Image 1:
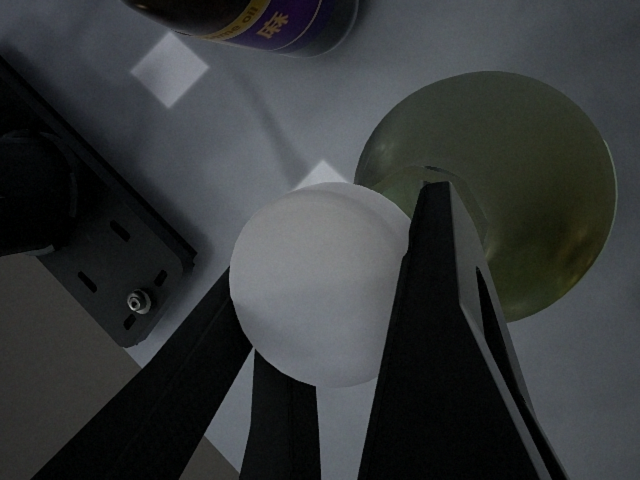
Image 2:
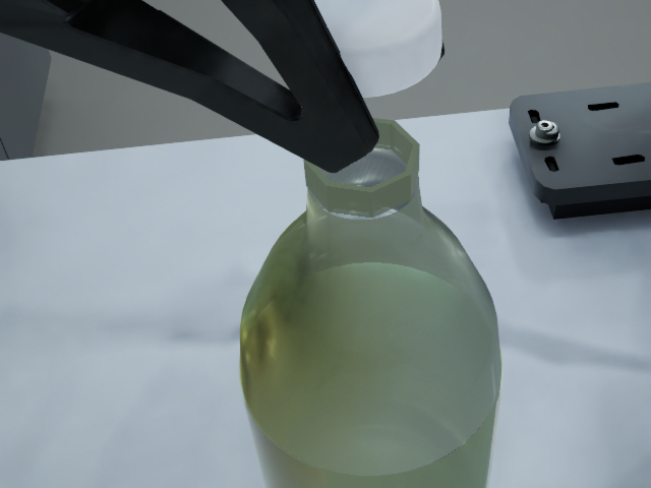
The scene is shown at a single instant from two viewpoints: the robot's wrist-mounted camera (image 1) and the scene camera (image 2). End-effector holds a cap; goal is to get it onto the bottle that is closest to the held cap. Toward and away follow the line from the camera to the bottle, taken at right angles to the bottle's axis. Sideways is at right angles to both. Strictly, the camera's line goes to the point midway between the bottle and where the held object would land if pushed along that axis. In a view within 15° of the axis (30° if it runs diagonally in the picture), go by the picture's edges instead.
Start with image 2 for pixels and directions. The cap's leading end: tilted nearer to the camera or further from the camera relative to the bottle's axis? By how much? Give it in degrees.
2.0° nearer

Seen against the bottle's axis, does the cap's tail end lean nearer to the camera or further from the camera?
Further

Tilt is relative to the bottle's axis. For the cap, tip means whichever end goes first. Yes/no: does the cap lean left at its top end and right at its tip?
yes

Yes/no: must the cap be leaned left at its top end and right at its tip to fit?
no

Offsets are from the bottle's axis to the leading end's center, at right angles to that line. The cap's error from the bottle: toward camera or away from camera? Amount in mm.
Away from camera, 7 mm.

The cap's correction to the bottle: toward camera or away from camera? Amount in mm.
Toward camera, 7 mm.

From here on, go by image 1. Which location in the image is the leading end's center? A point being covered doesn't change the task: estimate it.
[342, 274]

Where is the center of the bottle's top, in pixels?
[412, 235]

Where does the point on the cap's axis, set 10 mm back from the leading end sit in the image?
[319, 291]

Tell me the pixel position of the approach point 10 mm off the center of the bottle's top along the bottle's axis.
[398, 244]

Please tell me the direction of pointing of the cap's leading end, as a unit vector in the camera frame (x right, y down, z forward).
[0.38, -0.21, 0.90]

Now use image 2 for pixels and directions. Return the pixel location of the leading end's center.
[367, 56]

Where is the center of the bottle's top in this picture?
[362, 152]

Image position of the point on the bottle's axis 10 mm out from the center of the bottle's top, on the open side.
[360, 117]

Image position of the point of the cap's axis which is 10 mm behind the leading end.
[363, 15]

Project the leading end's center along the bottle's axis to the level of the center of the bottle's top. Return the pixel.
[370, 130]

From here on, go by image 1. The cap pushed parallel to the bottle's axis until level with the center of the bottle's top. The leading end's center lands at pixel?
[379, 253]
